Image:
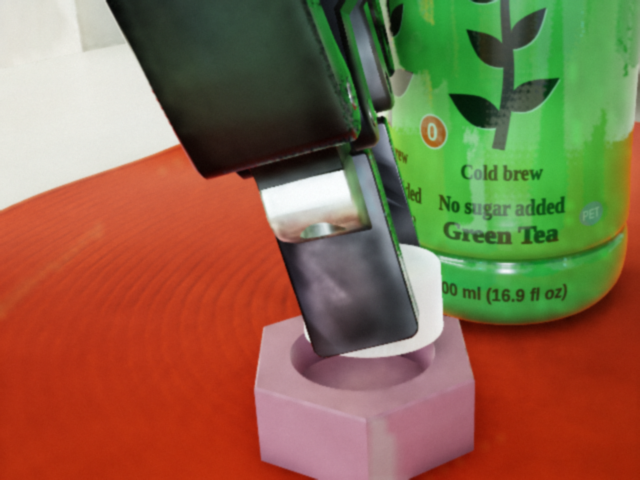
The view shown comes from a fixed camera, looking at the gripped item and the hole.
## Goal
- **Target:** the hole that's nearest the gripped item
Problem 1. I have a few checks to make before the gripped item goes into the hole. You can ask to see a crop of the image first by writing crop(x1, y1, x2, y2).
crop(260, 180, 560, 480)
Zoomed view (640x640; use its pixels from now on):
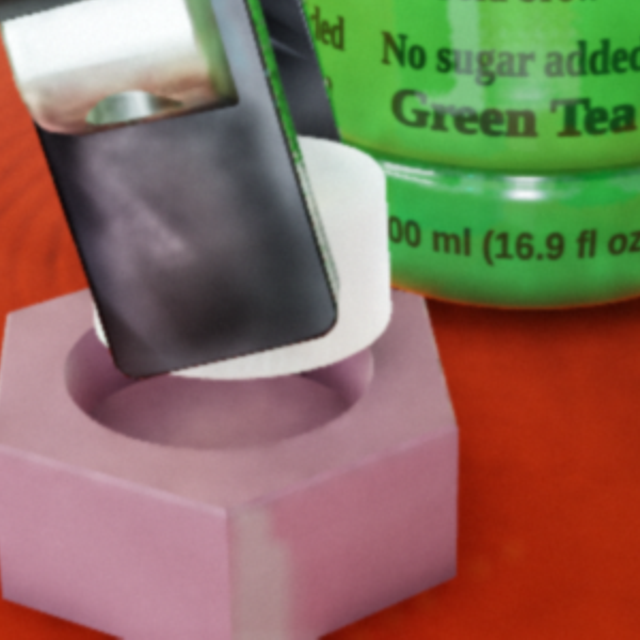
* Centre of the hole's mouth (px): (217, 364)
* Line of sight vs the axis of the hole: 59°
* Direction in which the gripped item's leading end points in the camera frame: [0.07, 0.96, 0.28]
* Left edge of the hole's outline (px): (63, 369)
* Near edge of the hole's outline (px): (220, 449)

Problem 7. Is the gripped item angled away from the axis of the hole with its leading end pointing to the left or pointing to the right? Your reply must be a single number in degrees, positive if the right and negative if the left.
1

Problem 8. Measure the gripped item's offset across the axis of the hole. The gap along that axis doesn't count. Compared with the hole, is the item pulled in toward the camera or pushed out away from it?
Pushed out

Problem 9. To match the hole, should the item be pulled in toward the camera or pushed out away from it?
Pulled in
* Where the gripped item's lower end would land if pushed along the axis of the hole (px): (244, 359)

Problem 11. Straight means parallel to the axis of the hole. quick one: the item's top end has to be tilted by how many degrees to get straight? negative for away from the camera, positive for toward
+7°
